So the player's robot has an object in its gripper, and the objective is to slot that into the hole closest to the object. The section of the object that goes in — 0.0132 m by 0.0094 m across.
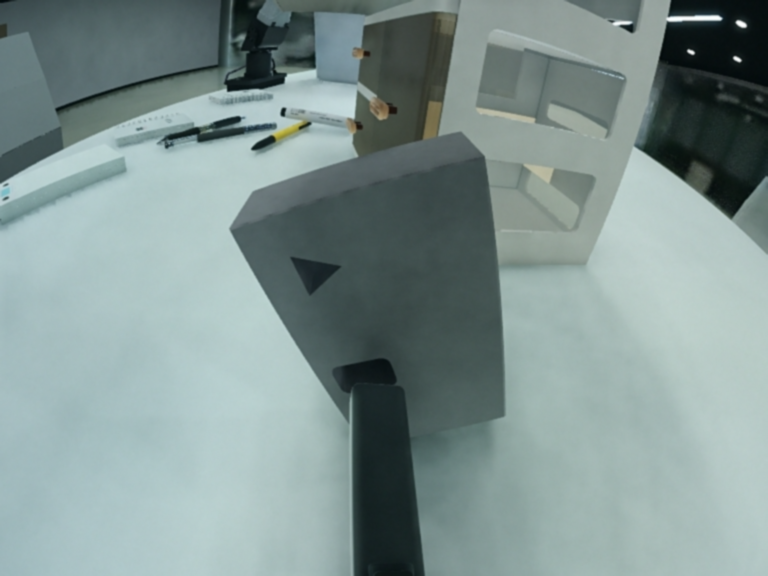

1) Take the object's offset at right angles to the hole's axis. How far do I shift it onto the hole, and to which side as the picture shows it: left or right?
3 mm to the left
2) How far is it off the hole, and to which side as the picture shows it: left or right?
3 mm to the right
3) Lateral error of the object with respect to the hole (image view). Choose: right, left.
Right
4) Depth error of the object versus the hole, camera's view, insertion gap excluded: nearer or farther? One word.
nearer
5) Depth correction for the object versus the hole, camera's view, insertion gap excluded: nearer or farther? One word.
farther
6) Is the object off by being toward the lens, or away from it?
Toward the lens, 2 mm.
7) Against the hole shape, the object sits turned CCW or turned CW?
CW
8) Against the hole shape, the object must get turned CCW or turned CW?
CCW
